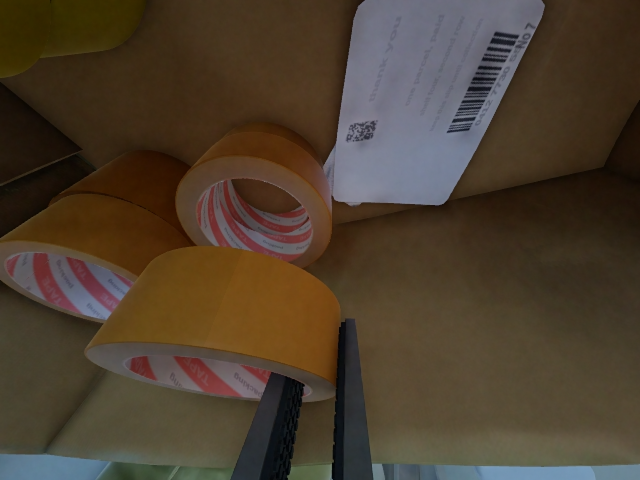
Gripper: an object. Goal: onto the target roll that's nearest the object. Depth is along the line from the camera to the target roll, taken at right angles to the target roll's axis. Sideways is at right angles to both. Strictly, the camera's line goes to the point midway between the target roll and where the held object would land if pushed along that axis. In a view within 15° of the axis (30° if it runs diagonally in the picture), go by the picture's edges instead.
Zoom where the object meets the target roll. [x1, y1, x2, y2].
[70, 60, 410, 400]
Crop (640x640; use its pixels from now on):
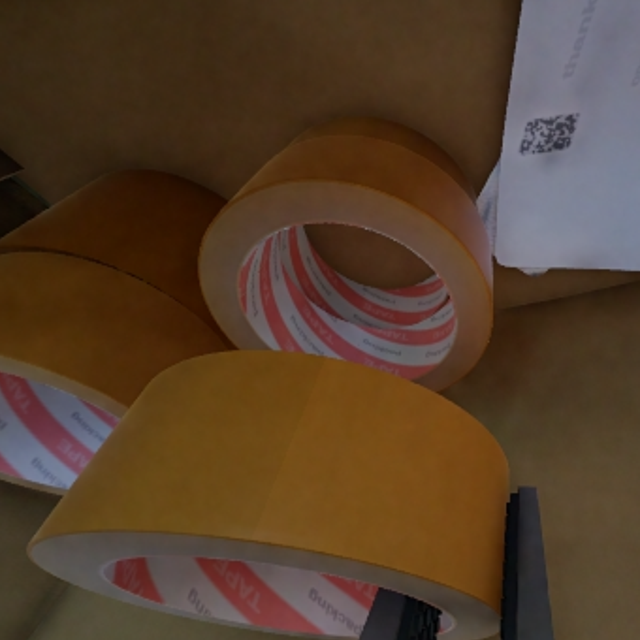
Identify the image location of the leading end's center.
[335, 464]
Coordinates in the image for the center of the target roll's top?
[351, 318]
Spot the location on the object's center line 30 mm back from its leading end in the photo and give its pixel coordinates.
[298, 581]
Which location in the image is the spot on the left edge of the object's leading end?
[144, 418]
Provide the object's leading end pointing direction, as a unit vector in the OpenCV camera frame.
[0.07, -0.73, 0.68]
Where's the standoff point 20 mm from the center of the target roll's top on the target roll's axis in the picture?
[336, 359]
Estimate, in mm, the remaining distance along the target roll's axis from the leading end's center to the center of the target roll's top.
51 mm
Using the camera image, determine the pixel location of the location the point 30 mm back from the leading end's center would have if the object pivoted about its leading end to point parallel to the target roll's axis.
[302, 579]
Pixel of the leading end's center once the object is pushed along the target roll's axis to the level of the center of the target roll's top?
[370, 341]
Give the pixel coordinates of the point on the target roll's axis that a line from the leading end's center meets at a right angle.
[307, 442]
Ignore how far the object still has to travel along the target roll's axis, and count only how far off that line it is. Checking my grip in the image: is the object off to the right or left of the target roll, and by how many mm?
Right, 9 mm
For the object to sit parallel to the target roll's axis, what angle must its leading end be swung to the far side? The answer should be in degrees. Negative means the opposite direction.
4
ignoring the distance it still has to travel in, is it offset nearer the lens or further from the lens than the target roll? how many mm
further from the lens, 9 mm
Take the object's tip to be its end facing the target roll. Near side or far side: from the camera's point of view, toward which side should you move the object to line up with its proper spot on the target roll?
Near side
